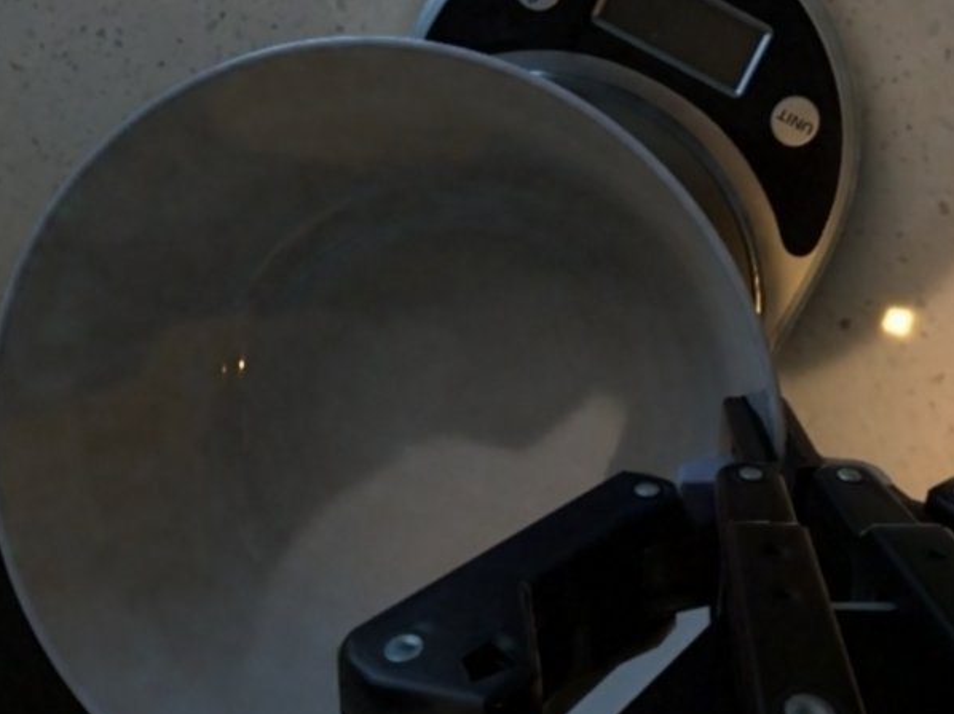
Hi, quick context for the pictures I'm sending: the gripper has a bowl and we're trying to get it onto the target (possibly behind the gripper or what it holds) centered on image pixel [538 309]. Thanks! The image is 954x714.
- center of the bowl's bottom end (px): (466, 415)
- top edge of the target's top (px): (531, 70)
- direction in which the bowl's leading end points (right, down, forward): [0.09, -0.07, 0.99]
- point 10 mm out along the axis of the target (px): (532, 315)
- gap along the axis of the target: 17.7 mm
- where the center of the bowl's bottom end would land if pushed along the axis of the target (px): (482, 398)

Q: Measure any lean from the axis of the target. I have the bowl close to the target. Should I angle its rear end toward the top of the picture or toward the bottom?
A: Bottom

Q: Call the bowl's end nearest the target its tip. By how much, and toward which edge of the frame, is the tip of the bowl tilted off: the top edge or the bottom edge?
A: 10° toward the bottom edge

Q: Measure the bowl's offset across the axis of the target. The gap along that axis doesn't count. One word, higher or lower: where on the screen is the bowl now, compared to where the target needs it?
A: lower

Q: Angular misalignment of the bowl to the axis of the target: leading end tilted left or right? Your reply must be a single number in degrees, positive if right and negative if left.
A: 1

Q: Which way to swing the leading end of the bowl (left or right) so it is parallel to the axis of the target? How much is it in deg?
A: left, 1 degree
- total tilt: 10 degrees
